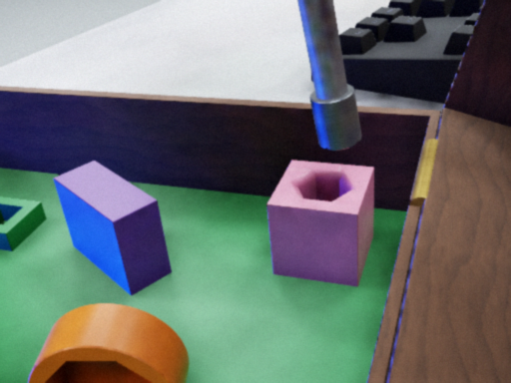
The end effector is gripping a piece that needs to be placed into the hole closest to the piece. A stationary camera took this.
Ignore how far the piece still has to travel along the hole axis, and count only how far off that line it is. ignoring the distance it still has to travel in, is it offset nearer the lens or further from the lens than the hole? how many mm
nearer the lens, 7 mm
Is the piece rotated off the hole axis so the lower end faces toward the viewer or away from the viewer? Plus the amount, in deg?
away, 0.8°
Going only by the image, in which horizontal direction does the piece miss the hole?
Rightward
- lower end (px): (340, 140)
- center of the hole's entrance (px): (322, 184)
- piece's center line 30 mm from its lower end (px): (320, 31)
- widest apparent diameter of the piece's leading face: 43 px
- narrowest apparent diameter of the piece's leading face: 20 px
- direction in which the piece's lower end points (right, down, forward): [0.23, 0.83, 0.52]
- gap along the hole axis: 18 mm
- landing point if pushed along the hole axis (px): (341, 198)
